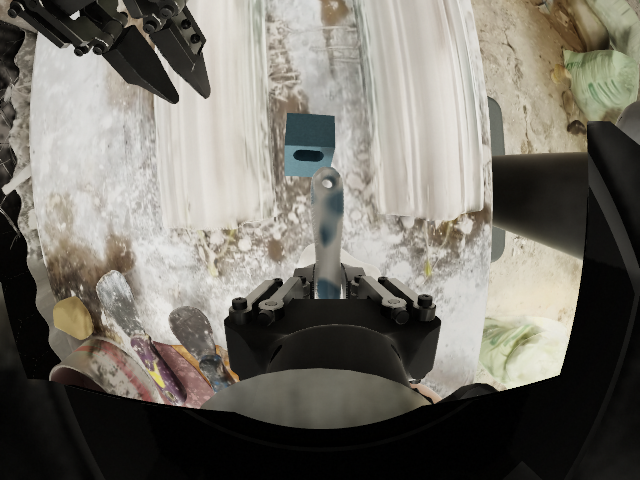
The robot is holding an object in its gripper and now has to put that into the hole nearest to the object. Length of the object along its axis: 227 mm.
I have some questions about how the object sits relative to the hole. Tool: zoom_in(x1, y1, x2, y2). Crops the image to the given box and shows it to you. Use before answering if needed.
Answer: zoom_in(210, 80, 440, 310)
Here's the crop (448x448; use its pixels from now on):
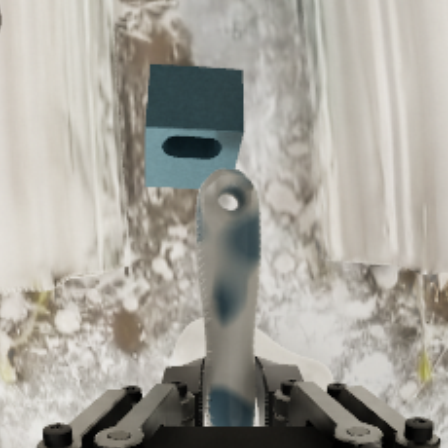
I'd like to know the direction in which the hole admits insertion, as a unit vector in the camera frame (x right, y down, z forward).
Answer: [0.00, -0.94, 0.33]
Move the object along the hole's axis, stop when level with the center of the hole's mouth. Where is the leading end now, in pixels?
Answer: (227, 133)
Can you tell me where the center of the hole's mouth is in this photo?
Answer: (191, 147)
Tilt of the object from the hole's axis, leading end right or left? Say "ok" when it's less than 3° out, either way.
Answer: ok
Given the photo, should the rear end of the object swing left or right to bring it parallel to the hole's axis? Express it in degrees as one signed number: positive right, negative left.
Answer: -1
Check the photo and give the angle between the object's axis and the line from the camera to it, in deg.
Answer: 65°
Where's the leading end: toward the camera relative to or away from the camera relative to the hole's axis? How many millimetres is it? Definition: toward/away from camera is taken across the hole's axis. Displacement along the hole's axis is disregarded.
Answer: Toward, 10.6 mm
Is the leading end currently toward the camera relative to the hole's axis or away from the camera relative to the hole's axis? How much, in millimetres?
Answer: Toward, 10.6 mm
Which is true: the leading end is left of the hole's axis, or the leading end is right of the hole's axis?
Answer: Right
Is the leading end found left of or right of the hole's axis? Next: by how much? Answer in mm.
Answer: Right, 15.3 mm
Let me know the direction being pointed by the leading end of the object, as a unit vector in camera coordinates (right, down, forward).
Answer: [-0.02, -0.98, 0.20]
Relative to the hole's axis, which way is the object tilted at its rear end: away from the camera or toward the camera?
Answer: Away
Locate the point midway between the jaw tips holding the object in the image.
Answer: (229, 363)
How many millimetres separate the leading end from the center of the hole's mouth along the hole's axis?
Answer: 18.6 mm
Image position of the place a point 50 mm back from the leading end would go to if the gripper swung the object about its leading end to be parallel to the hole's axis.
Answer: (228, 284)
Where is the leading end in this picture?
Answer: (227, 170)
